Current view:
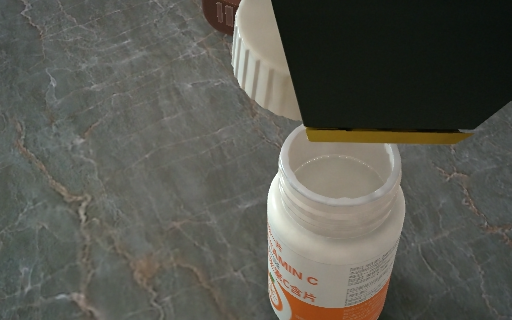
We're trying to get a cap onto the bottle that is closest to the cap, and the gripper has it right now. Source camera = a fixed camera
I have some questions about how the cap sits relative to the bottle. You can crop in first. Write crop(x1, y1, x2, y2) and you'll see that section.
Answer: crop(150, 0, 460, 310)
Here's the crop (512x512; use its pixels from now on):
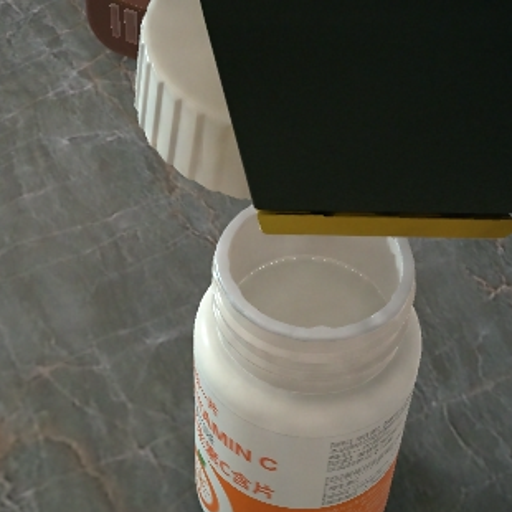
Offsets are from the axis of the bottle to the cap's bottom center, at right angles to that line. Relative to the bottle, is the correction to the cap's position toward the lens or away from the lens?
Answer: Toward the lens
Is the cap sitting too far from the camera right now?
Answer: Yes
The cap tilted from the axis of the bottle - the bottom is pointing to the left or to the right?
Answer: left
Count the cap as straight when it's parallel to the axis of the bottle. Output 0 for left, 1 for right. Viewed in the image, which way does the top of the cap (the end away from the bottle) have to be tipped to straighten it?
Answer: 0
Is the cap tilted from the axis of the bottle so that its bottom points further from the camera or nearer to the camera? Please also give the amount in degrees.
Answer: further, 3°
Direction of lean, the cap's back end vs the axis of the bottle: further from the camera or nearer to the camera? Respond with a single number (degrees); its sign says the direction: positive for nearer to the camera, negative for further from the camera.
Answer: 3
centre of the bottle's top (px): (315, 259)
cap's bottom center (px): (261, 104)
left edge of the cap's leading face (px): (135, 86)
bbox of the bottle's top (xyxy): [215, 187, 415, 339]
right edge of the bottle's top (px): (417, 267)
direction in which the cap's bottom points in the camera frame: [-0.08, 0.60, 0.80]
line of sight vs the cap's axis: 45°
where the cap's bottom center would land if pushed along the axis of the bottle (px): (255, 231)
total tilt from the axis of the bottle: 7°
